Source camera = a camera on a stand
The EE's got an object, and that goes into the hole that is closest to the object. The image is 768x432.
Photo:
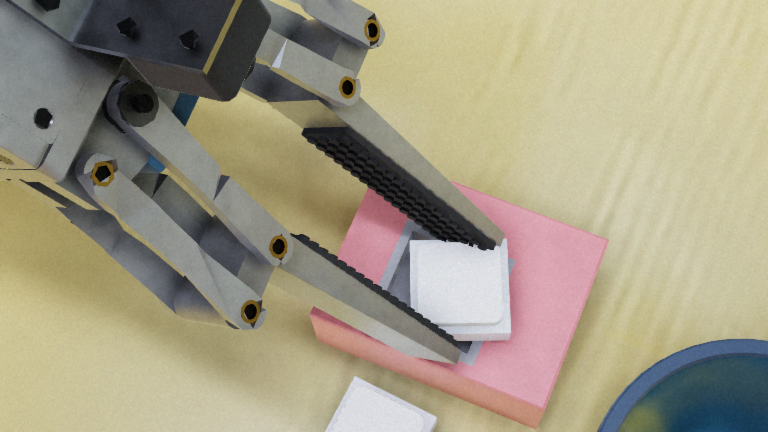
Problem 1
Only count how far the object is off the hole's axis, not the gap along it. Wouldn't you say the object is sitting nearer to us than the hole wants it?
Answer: Yes

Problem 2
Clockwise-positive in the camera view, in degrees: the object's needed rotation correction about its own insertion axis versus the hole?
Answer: 23°

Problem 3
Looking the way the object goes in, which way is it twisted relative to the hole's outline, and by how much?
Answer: Counterclockwise, 23°

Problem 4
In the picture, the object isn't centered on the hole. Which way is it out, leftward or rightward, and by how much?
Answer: Rightward, 6.4 mm

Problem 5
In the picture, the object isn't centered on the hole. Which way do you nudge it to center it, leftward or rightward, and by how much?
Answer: Leftward, 6.4 mm

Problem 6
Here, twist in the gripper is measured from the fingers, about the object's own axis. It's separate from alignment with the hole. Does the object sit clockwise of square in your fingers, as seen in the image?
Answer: No

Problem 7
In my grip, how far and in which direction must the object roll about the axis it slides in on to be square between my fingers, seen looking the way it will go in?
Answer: 21° clockwise

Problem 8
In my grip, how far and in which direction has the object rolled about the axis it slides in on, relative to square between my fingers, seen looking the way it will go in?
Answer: 21° counterclockwise
